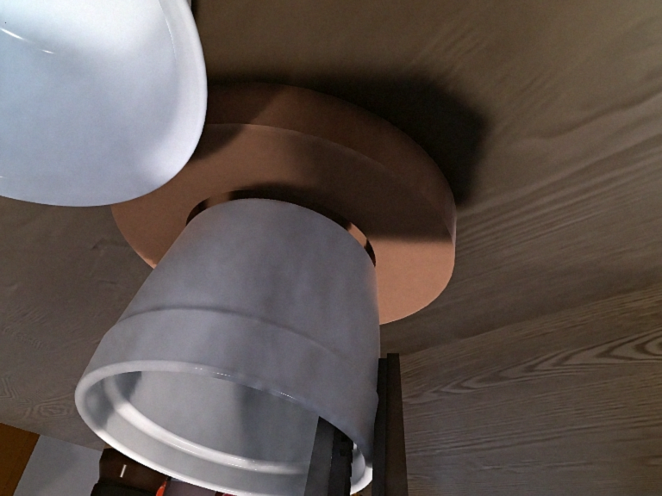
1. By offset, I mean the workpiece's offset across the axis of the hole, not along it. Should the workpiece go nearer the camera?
No
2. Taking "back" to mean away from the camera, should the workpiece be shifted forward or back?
back
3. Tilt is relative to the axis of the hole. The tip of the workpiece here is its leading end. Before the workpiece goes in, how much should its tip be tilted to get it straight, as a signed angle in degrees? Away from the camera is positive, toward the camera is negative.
-7.9°
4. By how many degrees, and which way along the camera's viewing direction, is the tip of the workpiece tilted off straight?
7.9° away from the camera
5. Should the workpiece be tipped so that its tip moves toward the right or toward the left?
Its tip should move toward the left.
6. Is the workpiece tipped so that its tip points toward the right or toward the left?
Its tip points toward the right.
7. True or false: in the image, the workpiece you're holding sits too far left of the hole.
False
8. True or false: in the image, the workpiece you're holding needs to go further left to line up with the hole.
True
